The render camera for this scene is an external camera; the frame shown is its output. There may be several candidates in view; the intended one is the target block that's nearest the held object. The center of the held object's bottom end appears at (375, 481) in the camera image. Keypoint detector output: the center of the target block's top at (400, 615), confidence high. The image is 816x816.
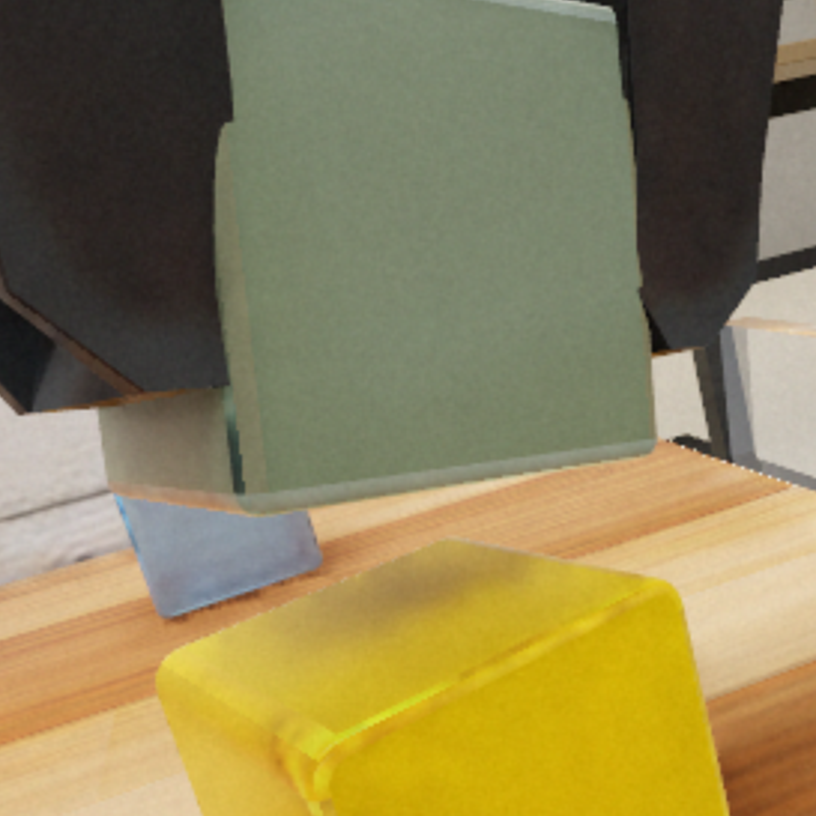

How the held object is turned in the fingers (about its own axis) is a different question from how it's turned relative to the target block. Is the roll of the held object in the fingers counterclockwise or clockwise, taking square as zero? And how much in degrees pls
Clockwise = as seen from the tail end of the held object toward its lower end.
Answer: clockwise, 1°

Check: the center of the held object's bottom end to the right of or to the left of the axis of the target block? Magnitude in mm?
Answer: right, 1.0 mm

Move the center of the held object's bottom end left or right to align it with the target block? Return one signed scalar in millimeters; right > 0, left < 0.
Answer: -1.0

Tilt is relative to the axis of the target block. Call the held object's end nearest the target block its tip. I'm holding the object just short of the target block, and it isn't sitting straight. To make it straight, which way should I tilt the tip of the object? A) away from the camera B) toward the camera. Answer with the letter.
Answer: A

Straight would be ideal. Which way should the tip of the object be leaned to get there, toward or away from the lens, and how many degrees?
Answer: Away from the lens, 7°

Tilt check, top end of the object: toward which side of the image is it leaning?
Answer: Right

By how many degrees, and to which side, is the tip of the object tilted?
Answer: 10° to the left
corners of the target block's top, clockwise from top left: (147, 657), (457, 527), (677, 569), (307, 758)
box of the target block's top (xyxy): [147, 527, 677, 758]
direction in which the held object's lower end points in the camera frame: [0.07, 0.99, 0.12]
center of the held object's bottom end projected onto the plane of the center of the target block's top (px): (411, 606)
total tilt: 12°
